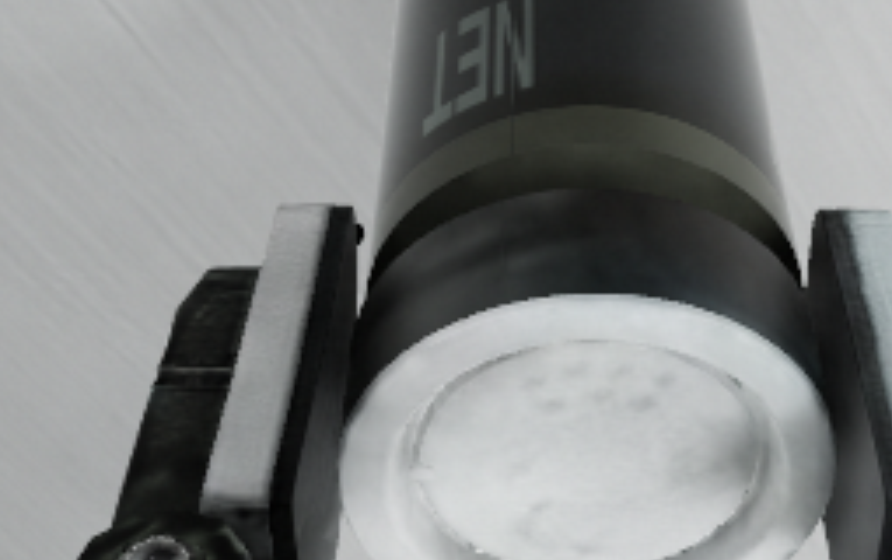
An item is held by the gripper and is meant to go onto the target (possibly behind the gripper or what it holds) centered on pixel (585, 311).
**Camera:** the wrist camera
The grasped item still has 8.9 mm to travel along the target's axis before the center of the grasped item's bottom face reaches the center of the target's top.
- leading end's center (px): (584, 364)
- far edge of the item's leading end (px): (588, 517)
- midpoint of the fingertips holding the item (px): (585, 266)
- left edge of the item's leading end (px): (350, 373)
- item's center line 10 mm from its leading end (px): (587, 455)
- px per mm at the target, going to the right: 10.8
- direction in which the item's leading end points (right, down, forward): [-0.06, -0.54, 0.84]
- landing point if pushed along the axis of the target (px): (583, 290)
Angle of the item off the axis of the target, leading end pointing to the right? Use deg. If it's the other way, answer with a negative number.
0
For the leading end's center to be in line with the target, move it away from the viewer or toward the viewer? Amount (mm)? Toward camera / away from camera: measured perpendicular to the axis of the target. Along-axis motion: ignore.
2.8 mm away
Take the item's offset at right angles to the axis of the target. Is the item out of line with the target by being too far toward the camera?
Yes
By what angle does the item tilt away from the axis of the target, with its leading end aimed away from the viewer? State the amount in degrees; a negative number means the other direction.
1
